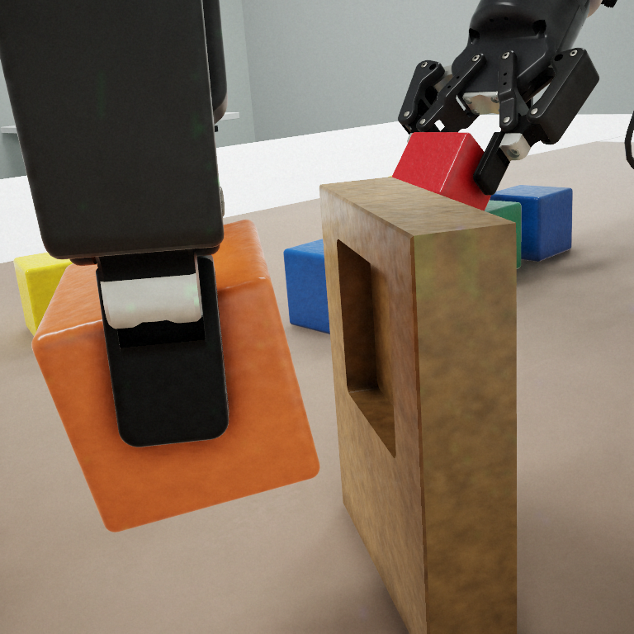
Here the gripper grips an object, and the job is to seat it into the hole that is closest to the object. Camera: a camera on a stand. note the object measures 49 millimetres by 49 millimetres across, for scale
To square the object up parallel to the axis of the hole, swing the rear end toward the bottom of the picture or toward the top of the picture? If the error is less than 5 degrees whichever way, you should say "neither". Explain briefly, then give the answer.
Leading end at (286, 338)
30 mm back along its center line: (162, 371)
If it were straight, that would be at (157, 357)
The difference has a component of 14.8 px toward the bottom of the picture
At about 4.31 px/mm, that's 14.8 / 4.31 = 3.4 mm
Its rear end leans asin(3.4 / 30) = 7° that way, so its leading end points toward the top of the picture
Final answer: up

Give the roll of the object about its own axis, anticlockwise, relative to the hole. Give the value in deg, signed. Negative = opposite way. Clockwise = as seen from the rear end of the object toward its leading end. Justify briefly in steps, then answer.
Across its leading end, its midline runs from (260, 243) to (308, 424)
Matched to the hole, that would run from (260, 241) to (309, 427)
So it's rolled about 5° clockwise
Final answer: -5

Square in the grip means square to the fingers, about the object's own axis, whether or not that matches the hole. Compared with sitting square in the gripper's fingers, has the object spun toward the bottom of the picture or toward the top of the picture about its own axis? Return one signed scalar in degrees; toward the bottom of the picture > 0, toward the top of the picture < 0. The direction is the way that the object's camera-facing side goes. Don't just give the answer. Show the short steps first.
Across its leading end, its midline runs from (260, 243) to (308, 424)
Square in the fingers, that would run from (260, 240) to (309, 428)
So it's rolled about 5° toward the bottom of the picture
Final answer: 5

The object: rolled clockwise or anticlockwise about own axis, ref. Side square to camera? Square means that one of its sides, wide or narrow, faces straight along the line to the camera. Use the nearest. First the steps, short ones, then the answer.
Across its leading end, its midline runs from (260, 243) to (308, 424)
Square to the camera, that would run from (259, 239) to (312, 437)
So it's rolled about 24° clockwise
Final answer: clockwise

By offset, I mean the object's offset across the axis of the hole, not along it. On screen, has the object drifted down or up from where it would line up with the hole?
Up

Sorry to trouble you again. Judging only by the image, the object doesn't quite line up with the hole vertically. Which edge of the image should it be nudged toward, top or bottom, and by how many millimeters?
Bottom, 3.8 mm

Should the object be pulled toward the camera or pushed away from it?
pushed

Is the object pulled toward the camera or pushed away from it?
pulled

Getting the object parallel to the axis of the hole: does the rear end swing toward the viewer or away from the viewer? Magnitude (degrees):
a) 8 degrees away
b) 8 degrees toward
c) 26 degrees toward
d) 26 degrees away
b

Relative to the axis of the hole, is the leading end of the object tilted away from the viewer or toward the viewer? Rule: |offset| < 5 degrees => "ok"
toward

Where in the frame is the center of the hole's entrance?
(364, 341)

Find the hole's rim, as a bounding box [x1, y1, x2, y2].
[336, 237, 396, 461]

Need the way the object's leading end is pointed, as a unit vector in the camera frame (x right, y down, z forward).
[0.97, -0.26, 0.05]

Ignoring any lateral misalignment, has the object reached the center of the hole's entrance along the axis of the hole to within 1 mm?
no

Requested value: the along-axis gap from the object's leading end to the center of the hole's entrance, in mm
27.1 mm

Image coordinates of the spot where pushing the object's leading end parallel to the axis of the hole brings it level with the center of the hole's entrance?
(395, 322)
